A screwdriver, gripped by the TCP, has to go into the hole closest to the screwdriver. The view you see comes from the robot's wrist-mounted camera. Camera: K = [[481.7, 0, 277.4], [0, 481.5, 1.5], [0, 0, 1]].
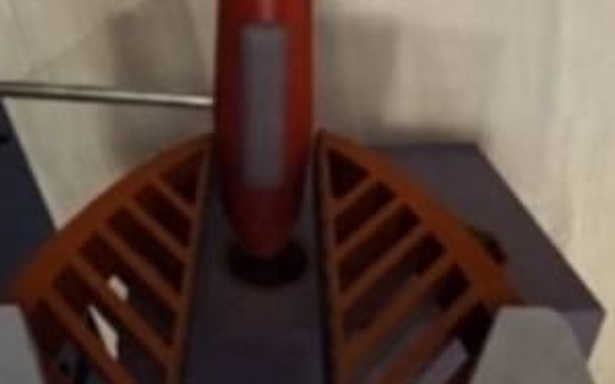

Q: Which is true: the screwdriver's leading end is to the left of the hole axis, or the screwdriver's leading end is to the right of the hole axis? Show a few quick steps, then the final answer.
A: Leading end at [261, 246], hole at [267, 258]
Gap along the axis ≈ 14.0 mm
Pushed straight in, it lands at [260, 284]
Its miss has a component of 5.6 px to the left
Scale that way ≈ 3.47 px/mm
Offset = 5.6 / 3.47 = 1.6 mm
So: Left

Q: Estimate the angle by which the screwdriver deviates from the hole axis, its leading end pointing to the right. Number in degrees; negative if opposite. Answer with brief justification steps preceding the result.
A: Leading end at [261, 246]
50 mm back along its center line: [264, 81]
If it were straight, that would be at [267, 83]
The difference has a component of 3.2 px to the left
At about 4.25 px/mm, that's 3.2 / 4.25 = 0.8 mm
Its rear end leans asin(0.8 / 50) = 1° that way, so its leading end points to the right
So: 1

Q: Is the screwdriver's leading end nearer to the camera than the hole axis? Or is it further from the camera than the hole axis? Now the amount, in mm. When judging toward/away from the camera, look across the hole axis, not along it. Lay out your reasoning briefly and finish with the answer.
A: Leading end at [261, 246], hole at [267, 258]
Gap along the axis ≈ 14.0 mm
Pushed straight in, it lands at [260, 284]
Its miss has a component of 26.2 px nearer to the camera
Scale that way ≈ 3.01 px/mm
Offset = 26.2 / 3.01 = 8.7 mm
So: 8.7 mm nearer

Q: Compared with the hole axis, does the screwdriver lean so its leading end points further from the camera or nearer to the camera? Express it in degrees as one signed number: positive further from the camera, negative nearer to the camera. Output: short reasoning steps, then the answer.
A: If it were straight, the screwdriver would be seen about 43° from end-on
It's seen about 44° from end-on
Its rear end leans 44 - 43 = 1° further from the camera, so its leading end points nearer to the camera
So: -1
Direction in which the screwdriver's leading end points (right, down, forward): [-0.02, 0.95, 0.32]
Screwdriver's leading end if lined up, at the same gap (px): [268, 221]
